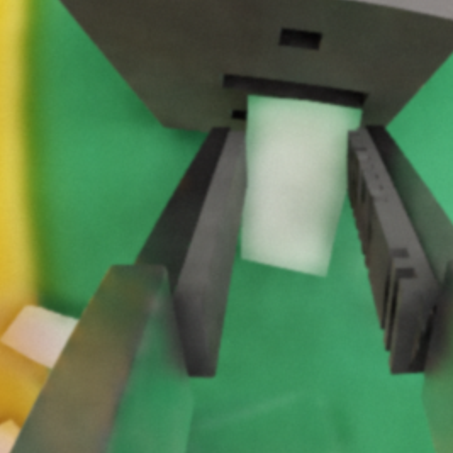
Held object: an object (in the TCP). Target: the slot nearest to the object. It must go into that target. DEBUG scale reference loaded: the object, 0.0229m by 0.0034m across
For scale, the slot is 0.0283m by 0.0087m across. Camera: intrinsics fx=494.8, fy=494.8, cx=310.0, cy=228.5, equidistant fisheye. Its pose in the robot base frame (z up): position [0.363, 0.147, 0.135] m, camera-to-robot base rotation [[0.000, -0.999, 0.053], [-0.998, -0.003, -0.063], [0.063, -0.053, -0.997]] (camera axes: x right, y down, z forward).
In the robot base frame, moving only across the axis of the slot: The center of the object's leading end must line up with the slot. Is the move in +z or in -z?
+z
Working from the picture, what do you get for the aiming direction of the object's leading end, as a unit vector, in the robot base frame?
[0.97, -0.13, 0.21]
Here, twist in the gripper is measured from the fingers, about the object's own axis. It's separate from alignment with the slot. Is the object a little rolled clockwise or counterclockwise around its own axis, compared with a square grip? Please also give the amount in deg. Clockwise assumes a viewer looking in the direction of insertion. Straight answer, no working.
7° counterclockwise
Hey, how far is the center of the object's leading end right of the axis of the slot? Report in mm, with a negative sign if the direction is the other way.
2.7
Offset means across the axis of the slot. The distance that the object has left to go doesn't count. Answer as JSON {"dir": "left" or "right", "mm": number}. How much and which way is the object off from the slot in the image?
{"dir": "right", "mm": 2.7}
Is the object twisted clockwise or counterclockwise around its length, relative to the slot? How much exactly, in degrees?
7° counterclockwise
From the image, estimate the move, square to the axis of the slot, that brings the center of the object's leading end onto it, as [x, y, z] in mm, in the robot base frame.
[0.3, 2.7, 4.8]
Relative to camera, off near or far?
Far
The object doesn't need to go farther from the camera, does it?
No, it doesn't.
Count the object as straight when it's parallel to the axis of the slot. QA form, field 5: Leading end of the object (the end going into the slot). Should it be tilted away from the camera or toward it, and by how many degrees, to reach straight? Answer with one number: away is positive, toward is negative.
12°
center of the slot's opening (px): (293, 89)
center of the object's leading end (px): (305, 101)
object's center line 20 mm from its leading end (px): (291, 199)
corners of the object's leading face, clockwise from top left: (248, 93), (362, 108), (362, 110), (251, 95)
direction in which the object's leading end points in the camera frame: [0.14, -0.98, -0.15]
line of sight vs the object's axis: 84°
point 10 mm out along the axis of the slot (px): (286, 139)
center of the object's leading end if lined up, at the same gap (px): (292, 91)
